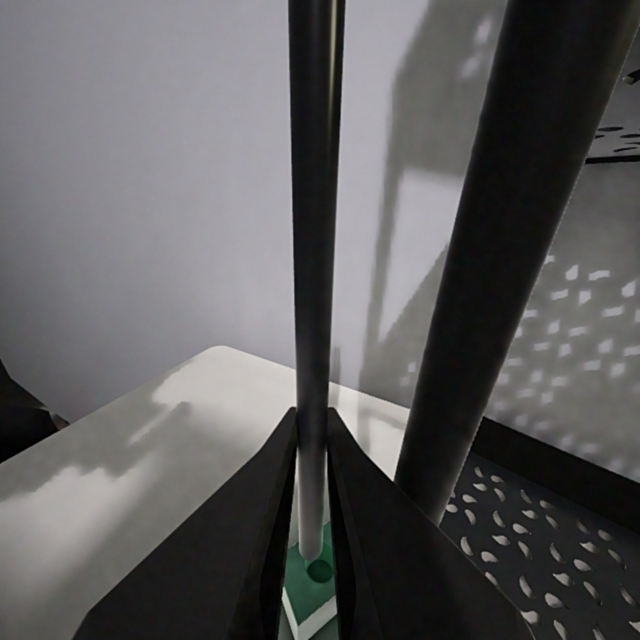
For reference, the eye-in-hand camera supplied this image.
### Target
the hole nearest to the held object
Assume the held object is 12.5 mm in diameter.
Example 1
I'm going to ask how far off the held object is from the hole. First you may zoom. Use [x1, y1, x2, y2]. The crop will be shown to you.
[260, 500, 390, 630]
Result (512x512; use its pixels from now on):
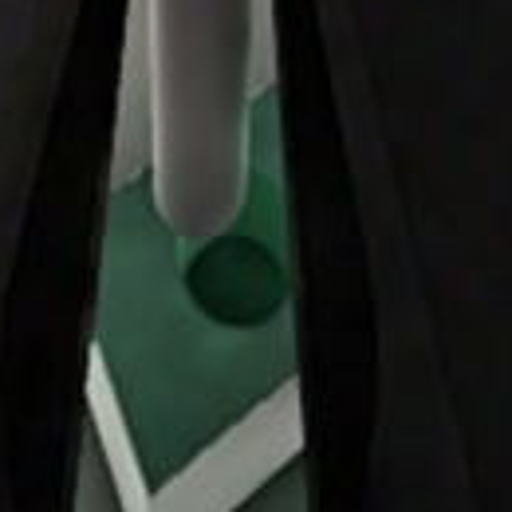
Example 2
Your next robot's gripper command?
Shift the held object 6 mm right. Then slide it straight in.
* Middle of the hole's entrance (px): [239, 243]
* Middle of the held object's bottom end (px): [200, 184]
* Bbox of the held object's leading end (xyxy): [154, 131, 245, 242]
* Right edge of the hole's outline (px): [301, 247]
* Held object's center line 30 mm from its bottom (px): [201, 50]
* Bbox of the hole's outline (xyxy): [177, 167, 300, 327]
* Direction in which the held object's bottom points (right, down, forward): [-0.02, 0.92, 0.39]
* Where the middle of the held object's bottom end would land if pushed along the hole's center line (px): [198, 257]
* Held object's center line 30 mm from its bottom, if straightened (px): [203, 57]
